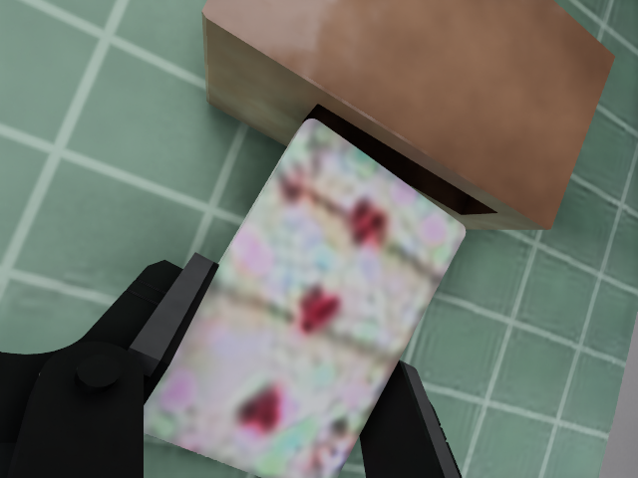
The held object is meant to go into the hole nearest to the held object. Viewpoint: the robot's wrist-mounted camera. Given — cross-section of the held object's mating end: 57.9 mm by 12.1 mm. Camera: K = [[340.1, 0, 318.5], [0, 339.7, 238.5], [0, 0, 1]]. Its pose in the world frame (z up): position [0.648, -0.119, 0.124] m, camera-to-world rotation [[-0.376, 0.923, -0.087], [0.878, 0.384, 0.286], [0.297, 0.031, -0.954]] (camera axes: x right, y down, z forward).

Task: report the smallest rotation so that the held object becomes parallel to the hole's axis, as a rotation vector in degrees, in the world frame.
[0, -3, 5]
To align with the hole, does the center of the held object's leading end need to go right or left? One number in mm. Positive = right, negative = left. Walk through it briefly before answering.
Leading end at (385, 176), hole at (401, 168)
Gap along the axis ≈ 3.5 mm
Pushed straight in, it lands at (390, 165)
Its miss has a component of 11.0 px left
Scale that way ≈ 3.43 px/mm
Offset = 11.0 / 3.43 = 3.2 mm
=> 3.2
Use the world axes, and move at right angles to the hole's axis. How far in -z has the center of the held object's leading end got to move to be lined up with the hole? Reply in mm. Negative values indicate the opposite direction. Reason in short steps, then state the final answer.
Move right ≈ 3.2 mm, along [0.03, 0.92, 0.40]
Move away from the camera ≈ -1.4 mm, along [0.01, 0.40, -0.92]
z: 3.2 × 0.4 + -1.4 × -0.92 = 2.6 mm
=> -2.6
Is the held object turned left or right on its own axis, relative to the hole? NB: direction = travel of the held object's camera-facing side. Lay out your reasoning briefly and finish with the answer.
Across its leading end, its midline runs from (305, 120) to (455, 224)
Matched to the hole, that would run from (306, 120) to (454, 224)
So it's rolled about 2° left
=> Left
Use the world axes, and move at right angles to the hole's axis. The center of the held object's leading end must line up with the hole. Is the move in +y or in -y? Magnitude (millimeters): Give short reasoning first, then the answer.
Move right ≈ 3.2 mm, along [0.03, 0.92, 0.40]
Move away from the camera ≈ -1.4 mm, along [0.01, 0.40, -0.92]
y: 3.2 × 0.92 + -1.4 × 0.4 = 2.4 mm
=> 2.4 mm +y
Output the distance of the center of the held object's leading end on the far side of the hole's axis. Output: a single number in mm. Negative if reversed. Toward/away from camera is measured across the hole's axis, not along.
1.4
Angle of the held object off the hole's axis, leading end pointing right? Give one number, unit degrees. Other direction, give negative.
6
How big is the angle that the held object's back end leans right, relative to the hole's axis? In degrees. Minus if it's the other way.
-6
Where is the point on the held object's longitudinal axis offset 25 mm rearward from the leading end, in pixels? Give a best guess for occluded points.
(344, 249)
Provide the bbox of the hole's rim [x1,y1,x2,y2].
[301, 103, 498, 215]
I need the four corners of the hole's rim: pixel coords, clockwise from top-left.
(317, 103), (498, 213), (461, 215), (301, 122)
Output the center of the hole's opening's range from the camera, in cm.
10.4 cm
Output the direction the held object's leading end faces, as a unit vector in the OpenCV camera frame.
[0.50, -0.87, 0.08]
